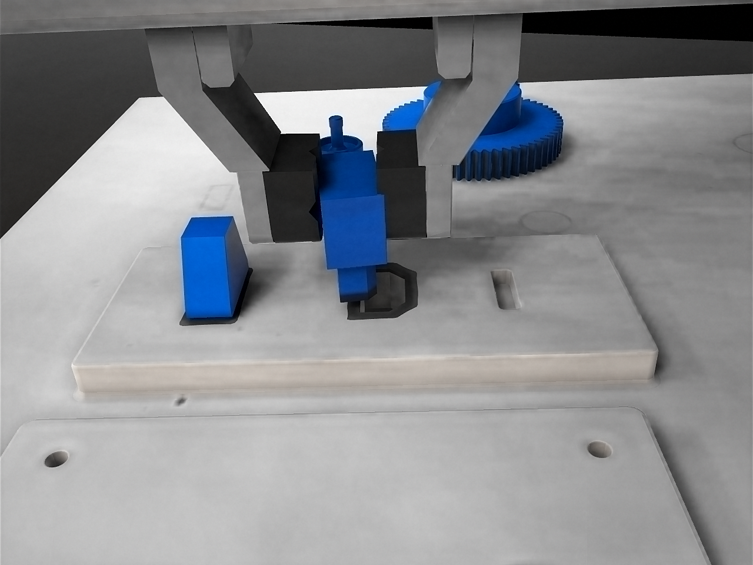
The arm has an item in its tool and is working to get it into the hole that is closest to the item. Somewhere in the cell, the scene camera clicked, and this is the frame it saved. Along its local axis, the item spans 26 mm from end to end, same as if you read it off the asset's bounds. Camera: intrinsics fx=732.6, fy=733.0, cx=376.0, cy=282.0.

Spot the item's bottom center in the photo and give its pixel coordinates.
[355, 279]

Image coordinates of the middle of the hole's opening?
[382, 289]

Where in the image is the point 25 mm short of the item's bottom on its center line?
[348, 177]

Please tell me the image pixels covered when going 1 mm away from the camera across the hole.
2.3

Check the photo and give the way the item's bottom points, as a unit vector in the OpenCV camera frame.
[0.04, 0.82, 0.57]

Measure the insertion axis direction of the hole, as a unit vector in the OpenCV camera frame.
[0.04, 0.86, 0.52]

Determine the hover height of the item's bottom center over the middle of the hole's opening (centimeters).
0.3 cm

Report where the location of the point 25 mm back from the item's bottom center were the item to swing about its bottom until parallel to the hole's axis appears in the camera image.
[348, 174]

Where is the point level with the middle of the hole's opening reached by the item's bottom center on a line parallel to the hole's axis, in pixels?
[356, 291]

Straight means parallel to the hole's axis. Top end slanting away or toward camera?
toward

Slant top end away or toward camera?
away
